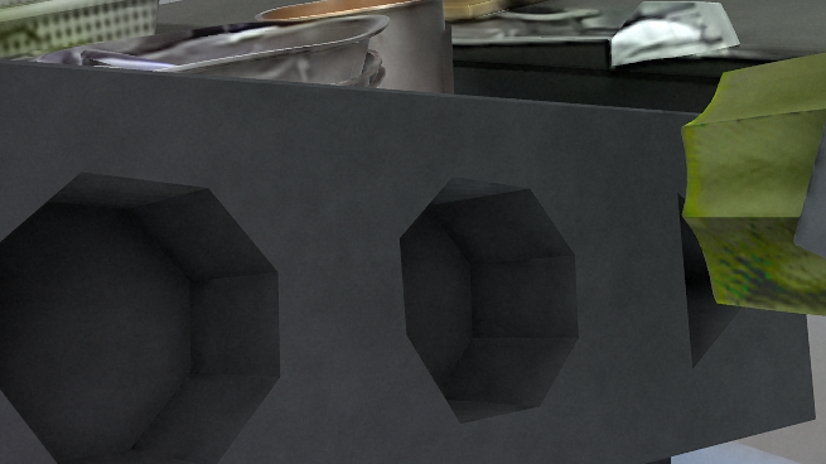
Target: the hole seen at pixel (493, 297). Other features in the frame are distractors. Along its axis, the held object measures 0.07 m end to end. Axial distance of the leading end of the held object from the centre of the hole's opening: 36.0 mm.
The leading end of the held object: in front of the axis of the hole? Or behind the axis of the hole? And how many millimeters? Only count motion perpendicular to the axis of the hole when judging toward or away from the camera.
23.3 mm behind
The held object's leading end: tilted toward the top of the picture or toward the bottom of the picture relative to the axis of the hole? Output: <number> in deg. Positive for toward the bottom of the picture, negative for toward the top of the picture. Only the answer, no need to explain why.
-5
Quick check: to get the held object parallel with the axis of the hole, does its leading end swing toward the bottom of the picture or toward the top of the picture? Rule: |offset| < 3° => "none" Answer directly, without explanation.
down
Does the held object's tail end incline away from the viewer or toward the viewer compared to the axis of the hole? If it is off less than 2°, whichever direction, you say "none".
none
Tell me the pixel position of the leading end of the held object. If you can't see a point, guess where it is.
(740, 189)
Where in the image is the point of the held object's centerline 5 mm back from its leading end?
(769, 188)
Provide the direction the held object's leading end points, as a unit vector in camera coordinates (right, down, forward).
[-0.60, -0.01, 0.80]
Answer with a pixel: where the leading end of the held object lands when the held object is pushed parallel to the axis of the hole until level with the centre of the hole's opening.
(572, 212)
